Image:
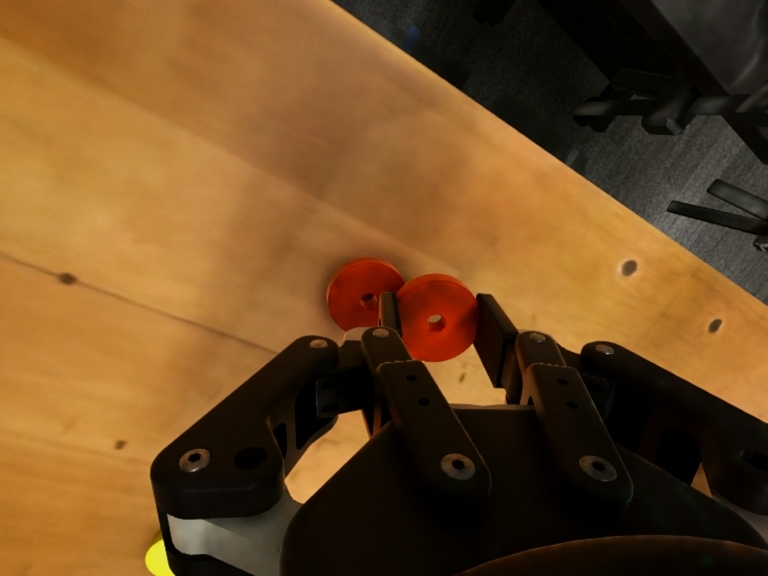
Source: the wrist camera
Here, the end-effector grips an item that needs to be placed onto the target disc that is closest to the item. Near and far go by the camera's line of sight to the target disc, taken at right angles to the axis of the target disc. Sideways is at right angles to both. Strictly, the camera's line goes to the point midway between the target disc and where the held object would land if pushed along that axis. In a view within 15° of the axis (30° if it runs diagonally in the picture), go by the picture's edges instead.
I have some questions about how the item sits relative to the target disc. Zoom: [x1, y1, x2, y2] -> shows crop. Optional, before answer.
[290, 170, 560, 440]
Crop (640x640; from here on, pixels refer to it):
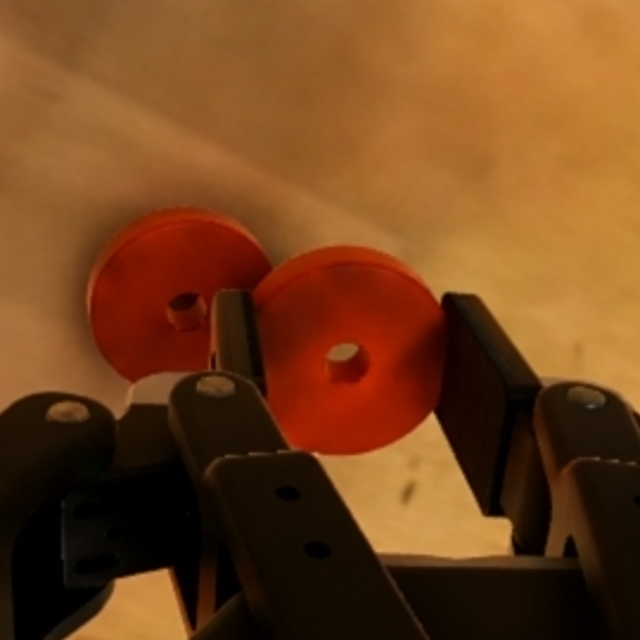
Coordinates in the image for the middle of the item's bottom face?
(338, 341)
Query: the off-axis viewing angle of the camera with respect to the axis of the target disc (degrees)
26°
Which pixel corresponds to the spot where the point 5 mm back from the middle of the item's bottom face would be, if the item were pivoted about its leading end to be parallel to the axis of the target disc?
(347, 353)
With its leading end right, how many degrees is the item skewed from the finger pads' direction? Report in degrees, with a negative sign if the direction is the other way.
0
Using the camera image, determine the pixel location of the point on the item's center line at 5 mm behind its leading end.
(342, 353)
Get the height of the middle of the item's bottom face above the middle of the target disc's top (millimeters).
18.7 mm
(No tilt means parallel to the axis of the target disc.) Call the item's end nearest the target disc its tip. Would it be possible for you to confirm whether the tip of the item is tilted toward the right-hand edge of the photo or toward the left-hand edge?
It is tilted toward the right-hand edge.
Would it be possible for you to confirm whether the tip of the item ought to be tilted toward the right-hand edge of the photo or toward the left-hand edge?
It ought to be tilted toward the left-hand edge.
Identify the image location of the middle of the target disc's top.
(187, 312)
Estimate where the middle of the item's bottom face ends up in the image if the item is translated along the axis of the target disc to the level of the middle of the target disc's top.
(310, 299)
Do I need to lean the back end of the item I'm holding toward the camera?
No.
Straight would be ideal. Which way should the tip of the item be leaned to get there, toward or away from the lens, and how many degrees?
Toward the lens, 5°
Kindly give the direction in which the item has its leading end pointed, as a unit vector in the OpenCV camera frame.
[-0.03, -0.36, 0.93]
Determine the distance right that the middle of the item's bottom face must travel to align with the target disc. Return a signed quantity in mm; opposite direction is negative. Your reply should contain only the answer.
-22.4
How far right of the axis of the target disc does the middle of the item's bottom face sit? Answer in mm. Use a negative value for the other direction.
+22.4
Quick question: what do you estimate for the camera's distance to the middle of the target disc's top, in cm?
18.8 cm
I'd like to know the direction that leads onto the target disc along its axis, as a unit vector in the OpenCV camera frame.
[-0.18, -0.38, 0.91]
